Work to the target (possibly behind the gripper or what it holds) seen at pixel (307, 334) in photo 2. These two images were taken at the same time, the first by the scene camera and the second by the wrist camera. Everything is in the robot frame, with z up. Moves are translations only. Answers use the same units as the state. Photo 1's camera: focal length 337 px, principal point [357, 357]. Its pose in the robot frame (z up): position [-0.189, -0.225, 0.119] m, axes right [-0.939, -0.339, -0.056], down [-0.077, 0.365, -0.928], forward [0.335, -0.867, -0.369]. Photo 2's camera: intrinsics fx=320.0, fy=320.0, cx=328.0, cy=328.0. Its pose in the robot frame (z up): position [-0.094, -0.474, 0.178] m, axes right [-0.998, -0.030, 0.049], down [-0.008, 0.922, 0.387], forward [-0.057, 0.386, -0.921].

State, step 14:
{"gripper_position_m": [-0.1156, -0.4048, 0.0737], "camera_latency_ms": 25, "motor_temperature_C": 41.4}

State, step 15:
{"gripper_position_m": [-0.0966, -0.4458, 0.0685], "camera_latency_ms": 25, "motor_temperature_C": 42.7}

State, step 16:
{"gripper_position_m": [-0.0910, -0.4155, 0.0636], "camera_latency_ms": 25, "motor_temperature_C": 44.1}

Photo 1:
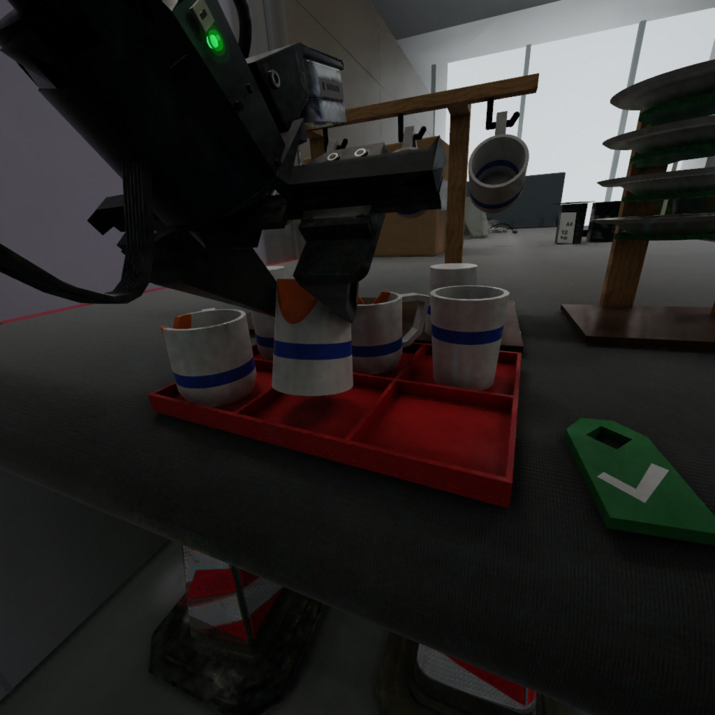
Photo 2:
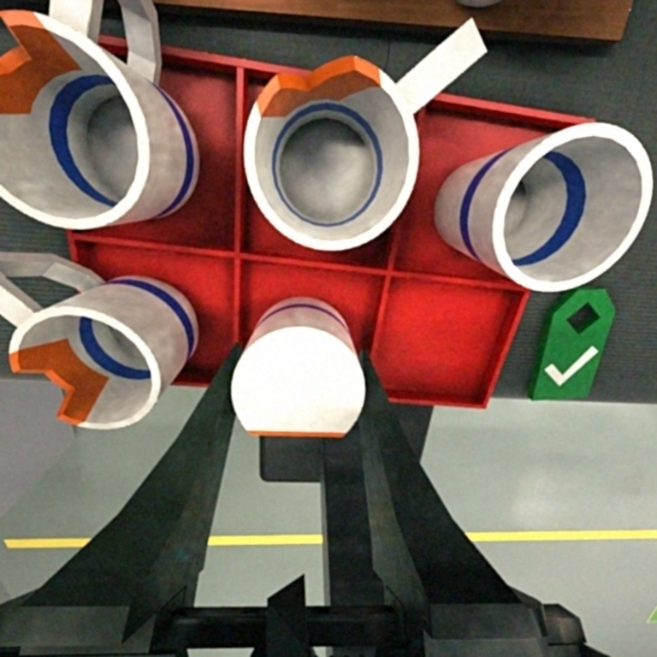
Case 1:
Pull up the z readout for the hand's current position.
0.0636
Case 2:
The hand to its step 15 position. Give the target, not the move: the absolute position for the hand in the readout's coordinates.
[-0.0966, -0.4458, 0.0685]
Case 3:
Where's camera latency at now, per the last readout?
25 ms
